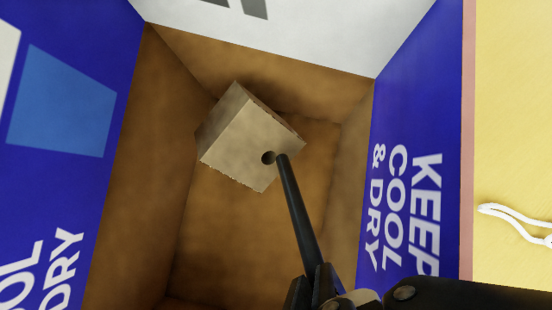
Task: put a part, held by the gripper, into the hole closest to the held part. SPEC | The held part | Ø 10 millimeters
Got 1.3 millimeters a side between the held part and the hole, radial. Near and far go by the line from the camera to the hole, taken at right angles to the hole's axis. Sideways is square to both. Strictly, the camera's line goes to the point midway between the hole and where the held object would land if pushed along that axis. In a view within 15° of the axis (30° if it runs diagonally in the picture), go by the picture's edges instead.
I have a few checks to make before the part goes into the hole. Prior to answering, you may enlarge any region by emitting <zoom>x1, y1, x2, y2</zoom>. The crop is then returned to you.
<zoom>230, 100, 330, 200</zoom>
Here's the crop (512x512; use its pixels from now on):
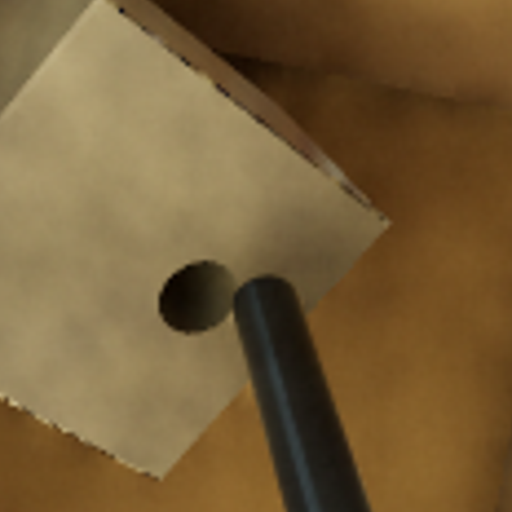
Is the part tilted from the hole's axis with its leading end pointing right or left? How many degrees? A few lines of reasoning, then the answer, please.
Leading end at (262, 294)
30 mm back along its center line: (303, 430)
If it were straight, that would be at (345, 411)
The difference has a component of 45.6 px left
At about 7.85 px/mm, that's 45.6 / 7.85 = 5.8 mm
Its rear end leans asin(5.8 / 30) = 11° that way, so its leading end points right
Answer: 11 degrees right
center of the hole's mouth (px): (198, 297)
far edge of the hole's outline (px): (218, 325)
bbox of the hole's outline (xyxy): [158, 260, 238, 333]
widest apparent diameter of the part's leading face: 63 px
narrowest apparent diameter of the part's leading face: 50 px
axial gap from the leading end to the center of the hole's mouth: 7.8 mm
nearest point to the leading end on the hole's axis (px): (215, 324)
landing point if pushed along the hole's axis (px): (244, 269)
